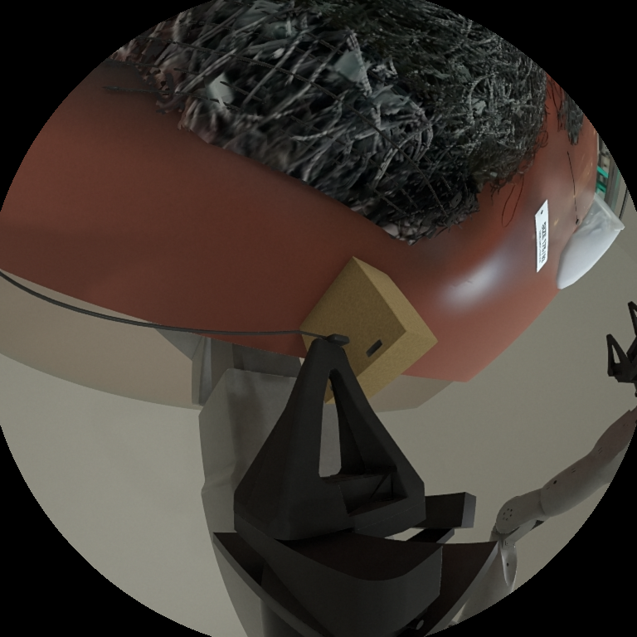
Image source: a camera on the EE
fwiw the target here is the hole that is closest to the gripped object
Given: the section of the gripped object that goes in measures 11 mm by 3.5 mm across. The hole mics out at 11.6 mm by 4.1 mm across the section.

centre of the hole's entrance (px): (374, 348)
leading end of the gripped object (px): (342, 343)
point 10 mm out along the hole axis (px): (362, 346)
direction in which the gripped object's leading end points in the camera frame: [0.76, 0.20, 0.62]
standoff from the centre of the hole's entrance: 23.9 mm
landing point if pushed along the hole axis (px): (373, 348)
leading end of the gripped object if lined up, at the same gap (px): (342, 342)
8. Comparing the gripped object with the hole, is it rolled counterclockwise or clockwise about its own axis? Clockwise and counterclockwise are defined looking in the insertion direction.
clockwise
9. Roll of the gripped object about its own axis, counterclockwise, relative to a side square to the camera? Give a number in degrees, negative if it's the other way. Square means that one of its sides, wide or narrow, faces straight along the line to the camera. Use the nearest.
24
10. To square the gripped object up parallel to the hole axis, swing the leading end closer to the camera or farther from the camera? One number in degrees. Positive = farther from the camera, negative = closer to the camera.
-3
